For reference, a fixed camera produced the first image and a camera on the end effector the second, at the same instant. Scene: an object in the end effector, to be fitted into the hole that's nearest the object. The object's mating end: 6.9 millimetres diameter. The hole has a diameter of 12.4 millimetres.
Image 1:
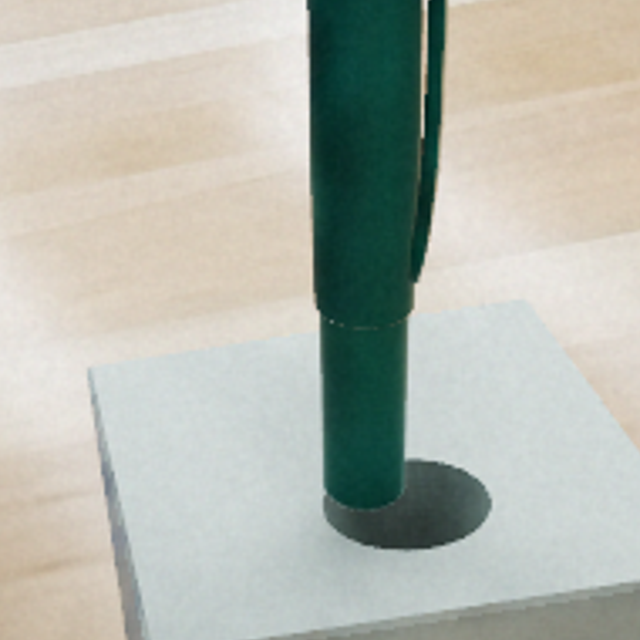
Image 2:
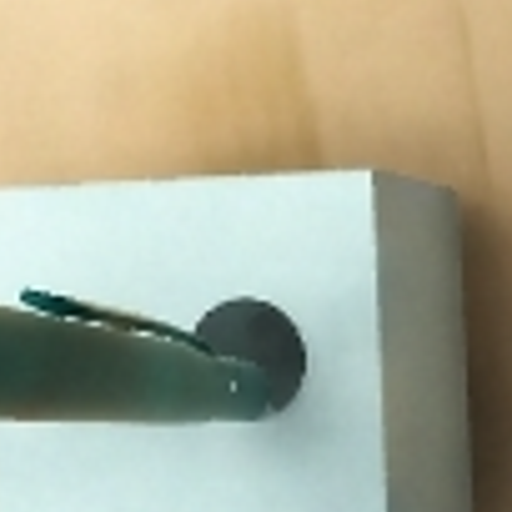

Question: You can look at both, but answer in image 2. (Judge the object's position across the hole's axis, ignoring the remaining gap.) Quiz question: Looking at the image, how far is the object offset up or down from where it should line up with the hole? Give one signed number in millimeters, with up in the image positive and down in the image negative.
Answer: -3.1 mm
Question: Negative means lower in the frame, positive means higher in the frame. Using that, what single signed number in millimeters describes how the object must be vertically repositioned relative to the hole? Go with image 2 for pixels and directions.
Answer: +3.1 mm
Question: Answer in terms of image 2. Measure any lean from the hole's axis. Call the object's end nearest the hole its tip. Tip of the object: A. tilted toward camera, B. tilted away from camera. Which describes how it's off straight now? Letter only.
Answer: B
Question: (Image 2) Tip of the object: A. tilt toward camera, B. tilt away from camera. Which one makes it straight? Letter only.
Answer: A
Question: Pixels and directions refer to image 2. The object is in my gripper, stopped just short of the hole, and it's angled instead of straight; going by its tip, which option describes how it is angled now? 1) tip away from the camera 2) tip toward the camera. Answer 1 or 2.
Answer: 1
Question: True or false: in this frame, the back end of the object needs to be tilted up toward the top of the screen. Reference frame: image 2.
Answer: False
